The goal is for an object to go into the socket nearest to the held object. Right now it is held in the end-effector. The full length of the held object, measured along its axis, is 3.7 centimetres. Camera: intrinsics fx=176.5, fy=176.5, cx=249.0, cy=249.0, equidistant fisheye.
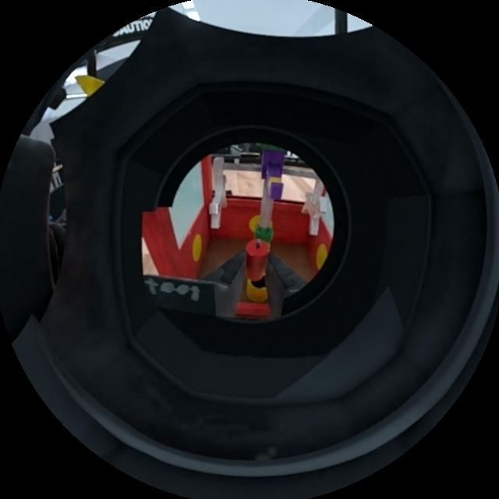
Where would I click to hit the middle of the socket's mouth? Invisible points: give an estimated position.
(259, 280)
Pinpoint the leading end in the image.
(254, 273)
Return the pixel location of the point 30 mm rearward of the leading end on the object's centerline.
(257, 249)
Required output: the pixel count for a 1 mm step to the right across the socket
1.2
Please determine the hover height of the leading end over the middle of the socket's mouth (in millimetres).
14 mm
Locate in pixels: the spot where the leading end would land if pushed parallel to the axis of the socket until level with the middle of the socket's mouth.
(253, 283)
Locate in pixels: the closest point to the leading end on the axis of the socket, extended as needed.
(261, 270)
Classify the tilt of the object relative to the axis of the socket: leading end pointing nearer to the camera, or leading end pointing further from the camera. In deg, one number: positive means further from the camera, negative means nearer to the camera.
10
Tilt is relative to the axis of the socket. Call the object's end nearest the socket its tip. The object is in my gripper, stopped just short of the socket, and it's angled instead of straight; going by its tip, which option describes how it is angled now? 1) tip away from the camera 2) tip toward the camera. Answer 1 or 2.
1
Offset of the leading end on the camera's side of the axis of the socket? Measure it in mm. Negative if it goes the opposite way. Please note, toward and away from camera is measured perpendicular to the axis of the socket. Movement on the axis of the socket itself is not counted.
4
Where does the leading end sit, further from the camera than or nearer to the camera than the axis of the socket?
nearer
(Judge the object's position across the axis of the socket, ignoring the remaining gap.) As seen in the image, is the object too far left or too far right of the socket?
Too far left
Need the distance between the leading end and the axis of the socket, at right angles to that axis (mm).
6 mm
